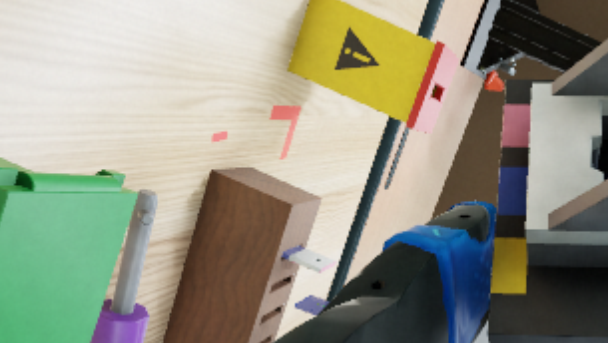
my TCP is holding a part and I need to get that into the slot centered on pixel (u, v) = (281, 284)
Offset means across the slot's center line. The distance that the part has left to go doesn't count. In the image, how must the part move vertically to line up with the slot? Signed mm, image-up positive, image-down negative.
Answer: +5.0 mm
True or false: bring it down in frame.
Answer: False
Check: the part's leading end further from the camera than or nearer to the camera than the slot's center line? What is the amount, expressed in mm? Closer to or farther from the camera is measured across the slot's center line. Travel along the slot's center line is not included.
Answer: Unclear from this view: probably between 7.0 mm further and 24.0 mm further. I'd look again from closer, or from another side.
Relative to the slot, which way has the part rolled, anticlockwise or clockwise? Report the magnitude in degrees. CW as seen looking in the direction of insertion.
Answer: Clockwise, 1.1°
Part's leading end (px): (302, 300)
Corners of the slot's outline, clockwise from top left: (272, 284), (292, 275), (289, 283), (269, 293)
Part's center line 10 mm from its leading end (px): (316, 305)
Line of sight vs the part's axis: 72.8°
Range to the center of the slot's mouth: 43.4 cm
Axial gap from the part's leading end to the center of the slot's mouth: 14.6 mm
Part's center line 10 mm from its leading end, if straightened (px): (315, 306)
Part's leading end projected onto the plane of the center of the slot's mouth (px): (282, 292)
